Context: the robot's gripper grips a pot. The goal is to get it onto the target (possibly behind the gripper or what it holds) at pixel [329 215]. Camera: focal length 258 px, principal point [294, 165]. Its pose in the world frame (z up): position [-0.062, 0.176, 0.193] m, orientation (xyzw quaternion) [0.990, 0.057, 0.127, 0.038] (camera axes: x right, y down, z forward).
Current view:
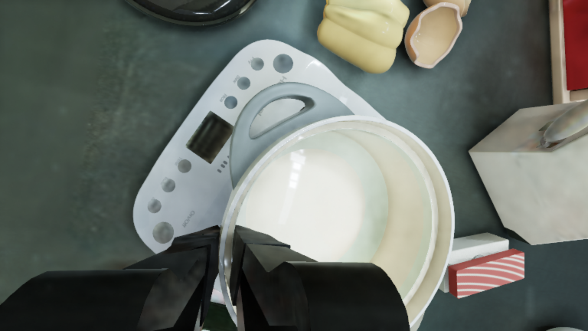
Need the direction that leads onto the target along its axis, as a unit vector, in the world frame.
[0.00, 0.00, -1.00]
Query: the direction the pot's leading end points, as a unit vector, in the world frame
[-0.06, 0.02, -1.00]
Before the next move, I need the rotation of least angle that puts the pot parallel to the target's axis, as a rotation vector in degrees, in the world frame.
[-1, -3, 0]
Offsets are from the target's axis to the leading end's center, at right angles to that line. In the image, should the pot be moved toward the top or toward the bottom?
Bottom
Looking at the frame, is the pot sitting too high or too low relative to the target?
Too high
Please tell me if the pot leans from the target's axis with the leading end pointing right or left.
left
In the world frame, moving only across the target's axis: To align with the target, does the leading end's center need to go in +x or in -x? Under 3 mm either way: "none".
+x
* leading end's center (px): [308, 211]
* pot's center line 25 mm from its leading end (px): [324, 224]
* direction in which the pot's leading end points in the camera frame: [-0.30, -0.11, 0.95]
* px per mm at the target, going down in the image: 1.5
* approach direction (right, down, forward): [-0.25, -0.09, 0.97]
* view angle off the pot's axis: 27°
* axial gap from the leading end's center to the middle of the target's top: 0.42 cm
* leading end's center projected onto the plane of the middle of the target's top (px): [306, 209]
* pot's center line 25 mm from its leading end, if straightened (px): [322, 223]
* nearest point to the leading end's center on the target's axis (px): [331, 217]
